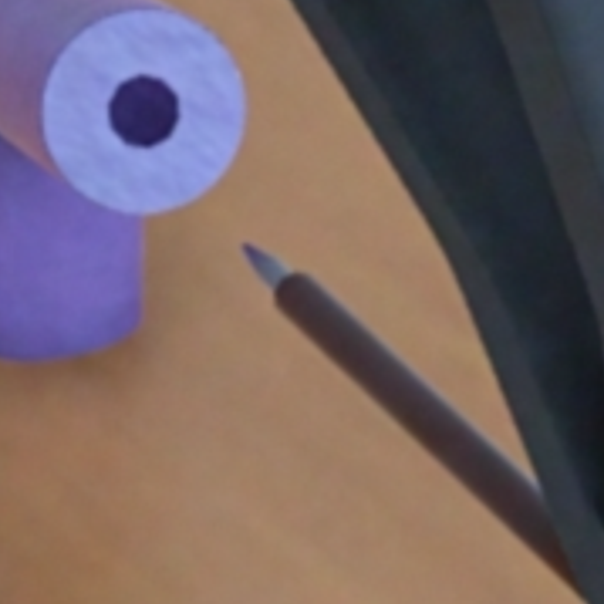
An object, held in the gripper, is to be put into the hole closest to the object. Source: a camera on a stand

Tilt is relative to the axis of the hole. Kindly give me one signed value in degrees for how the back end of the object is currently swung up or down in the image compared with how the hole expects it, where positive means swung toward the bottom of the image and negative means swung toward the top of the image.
+11°
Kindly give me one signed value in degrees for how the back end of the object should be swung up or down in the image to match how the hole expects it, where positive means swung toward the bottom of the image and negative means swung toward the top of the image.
-11°
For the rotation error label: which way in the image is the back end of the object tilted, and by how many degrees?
Right, 8°
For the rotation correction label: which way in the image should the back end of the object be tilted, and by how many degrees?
Left, 8°
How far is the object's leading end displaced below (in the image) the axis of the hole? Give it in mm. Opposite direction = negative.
9
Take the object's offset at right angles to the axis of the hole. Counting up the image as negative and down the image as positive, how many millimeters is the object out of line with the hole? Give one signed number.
+9 mm
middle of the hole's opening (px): (143,111)
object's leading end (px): (243,245)
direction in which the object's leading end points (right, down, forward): [-0.42, -0.33, 0.84]
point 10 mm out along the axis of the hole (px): (168,127)
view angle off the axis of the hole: 14°
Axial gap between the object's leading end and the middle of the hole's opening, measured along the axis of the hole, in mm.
Unclear from nearly end-on: probably 0 to 35 mm. A look from the side would help.
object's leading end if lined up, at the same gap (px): (187,140)
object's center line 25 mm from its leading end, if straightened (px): (314,295)
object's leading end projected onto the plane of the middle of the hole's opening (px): (198,213)
